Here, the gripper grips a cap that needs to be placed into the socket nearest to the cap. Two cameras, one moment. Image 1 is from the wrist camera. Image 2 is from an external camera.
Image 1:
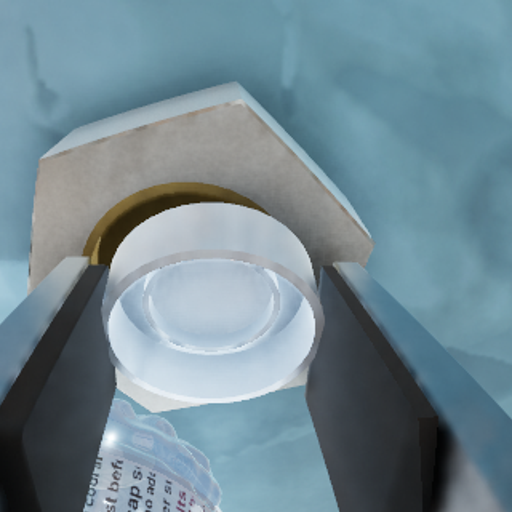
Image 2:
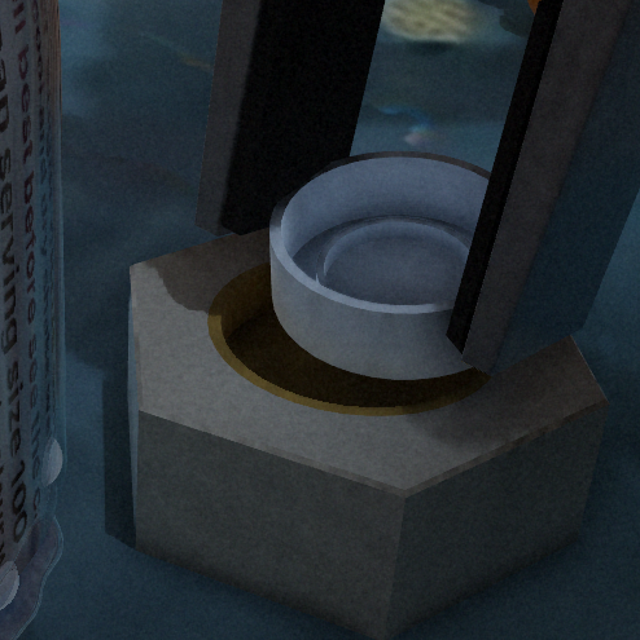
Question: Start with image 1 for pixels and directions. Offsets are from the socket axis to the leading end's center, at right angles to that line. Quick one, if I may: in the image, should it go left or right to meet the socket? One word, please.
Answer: left
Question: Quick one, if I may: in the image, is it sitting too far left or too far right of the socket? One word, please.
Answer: right
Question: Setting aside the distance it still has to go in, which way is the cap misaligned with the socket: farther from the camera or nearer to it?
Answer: Nearer
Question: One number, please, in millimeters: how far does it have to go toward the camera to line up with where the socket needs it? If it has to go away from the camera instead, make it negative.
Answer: -3.8 mm
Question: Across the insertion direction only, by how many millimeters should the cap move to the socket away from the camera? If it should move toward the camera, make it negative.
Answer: +3.8 mm
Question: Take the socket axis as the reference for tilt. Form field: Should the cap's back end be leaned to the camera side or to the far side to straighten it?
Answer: The back end should be leaned 10° to the camera side.
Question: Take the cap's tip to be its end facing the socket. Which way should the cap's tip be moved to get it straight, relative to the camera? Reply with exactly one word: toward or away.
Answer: away
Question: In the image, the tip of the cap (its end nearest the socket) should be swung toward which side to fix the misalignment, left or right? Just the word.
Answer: right
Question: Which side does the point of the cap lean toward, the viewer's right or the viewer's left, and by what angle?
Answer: The viewer's left, 2°
